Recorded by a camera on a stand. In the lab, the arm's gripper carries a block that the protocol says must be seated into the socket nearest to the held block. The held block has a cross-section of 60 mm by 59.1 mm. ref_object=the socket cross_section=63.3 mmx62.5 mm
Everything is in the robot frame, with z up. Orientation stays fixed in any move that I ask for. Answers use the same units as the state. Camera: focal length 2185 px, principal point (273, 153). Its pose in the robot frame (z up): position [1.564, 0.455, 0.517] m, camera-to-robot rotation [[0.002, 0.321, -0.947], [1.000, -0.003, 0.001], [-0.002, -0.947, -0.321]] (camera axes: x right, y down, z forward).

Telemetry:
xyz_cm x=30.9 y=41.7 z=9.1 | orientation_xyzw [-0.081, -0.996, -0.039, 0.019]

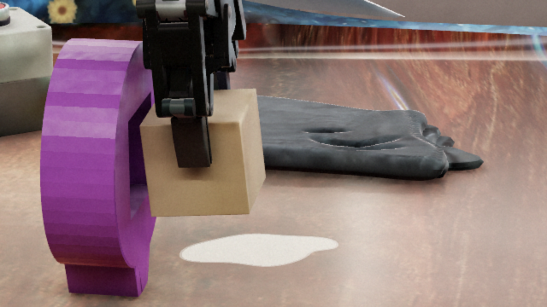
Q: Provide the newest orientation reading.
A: [-0.081, -0.996, -0.039, 0.019]
